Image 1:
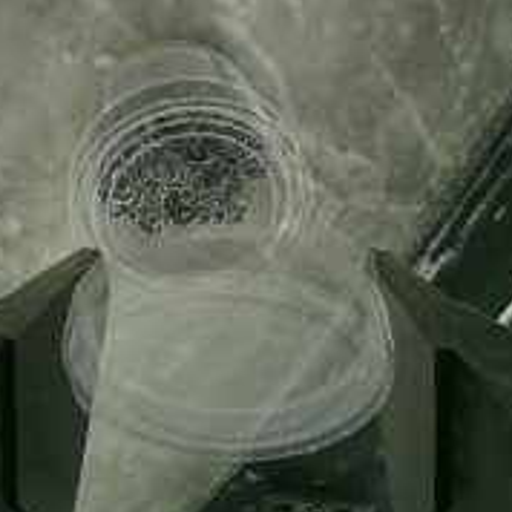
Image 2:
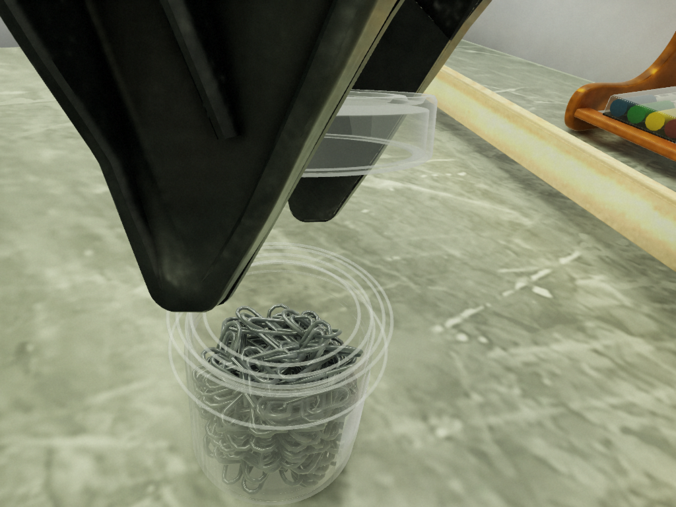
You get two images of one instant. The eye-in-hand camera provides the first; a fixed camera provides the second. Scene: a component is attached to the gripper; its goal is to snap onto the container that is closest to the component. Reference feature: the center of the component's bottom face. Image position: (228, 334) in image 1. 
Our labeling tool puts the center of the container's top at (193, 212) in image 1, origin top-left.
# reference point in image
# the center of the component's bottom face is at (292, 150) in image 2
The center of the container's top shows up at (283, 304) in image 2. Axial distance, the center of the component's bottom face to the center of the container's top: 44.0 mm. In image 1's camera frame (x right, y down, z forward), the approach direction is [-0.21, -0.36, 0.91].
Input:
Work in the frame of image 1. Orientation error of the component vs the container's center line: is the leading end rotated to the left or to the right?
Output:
Right
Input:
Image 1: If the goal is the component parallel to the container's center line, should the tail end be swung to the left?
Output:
No
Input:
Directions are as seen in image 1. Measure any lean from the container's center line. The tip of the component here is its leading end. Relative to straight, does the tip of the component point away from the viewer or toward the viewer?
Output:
toward
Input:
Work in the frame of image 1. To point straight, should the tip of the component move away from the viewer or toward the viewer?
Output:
away
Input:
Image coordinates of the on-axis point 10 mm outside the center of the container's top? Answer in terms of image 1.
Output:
(199, 235)
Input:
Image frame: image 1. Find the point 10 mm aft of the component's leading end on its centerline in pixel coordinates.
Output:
(227, 378)
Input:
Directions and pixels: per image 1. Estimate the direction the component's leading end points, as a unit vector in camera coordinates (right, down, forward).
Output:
[0.01, -0.52, 0.85]
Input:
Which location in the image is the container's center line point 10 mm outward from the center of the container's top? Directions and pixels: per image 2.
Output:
(285, 274)
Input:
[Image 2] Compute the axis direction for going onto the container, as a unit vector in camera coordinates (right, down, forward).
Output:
[-0.11, 0.81, 0.57]
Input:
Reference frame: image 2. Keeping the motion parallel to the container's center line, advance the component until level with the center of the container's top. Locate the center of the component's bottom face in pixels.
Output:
(282, 305)
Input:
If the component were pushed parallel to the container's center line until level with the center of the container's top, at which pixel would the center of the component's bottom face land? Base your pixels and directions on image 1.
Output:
(195, 212)
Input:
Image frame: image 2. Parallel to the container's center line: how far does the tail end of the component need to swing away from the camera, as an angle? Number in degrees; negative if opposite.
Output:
-15
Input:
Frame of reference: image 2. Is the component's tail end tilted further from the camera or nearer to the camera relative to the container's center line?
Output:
Further
